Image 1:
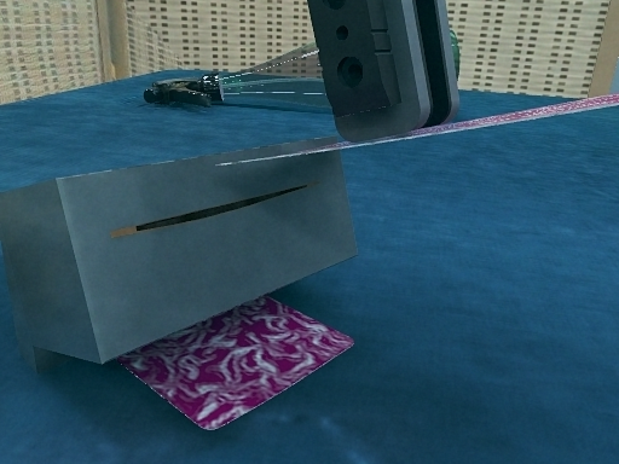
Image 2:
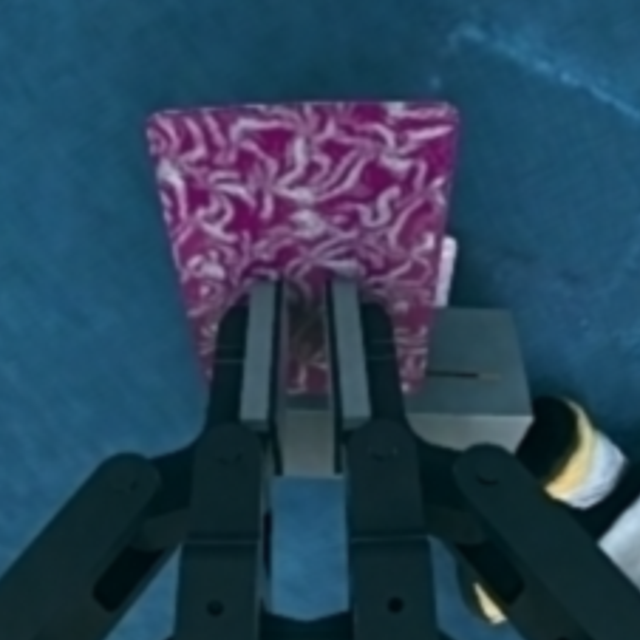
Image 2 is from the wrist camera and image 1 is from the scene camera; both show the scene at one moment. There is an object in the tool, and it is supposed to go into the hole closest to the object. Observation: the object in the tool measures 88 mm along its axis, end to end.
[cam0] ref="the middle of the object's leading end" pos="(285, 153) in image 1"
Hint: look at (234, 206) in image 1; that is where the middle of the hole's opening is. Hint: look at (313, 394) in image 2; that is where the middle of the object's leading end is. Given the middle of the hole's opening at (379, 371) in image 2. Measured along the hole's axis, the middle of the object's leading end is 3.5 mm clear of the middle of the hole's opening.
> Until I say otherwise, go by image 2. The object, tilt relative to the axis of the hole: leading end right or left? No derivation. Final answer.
Right
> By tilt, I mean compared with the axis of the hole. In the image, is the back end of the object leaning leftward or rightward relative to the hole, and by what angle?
Leftward, 5°
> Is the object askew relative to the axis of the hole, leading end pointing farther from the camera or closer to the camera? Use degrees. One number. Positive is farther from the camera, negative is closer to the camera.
0
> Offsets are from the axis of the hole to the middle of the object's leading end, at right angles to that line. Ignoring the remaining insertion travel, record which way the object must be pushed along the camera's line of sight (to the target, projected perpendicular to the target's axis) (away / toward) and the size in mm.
Away, 14 mm
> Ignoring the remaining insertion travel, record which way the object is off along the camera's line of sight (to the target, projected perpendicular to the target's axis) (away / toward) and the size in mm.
Toward, 14 mm
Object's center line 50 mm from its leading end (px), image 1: (454, 125)
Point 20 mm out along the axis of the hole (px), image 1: (287, 200)
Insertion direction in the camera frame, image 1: [-0.73, 0.04, 0.68]
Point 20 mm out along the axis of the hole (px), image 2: (390, 326)
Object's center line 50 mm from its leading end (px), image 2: (308, 258)
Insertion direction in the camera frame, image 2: [-0.04, 0.67, 0.74]
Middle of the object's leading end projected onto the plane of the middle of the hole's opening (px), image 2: (312, 401)
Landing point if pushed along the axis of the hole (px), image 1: (276, 155)
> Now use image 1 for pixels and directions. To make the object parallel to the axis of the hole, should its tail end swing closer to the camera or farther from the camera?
Closer
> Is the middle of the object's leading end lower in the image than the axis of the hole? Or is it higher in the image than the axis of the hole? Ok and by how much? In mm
Higher, 12 mm
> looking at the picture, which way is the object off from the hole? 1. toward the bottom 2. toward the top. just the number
2
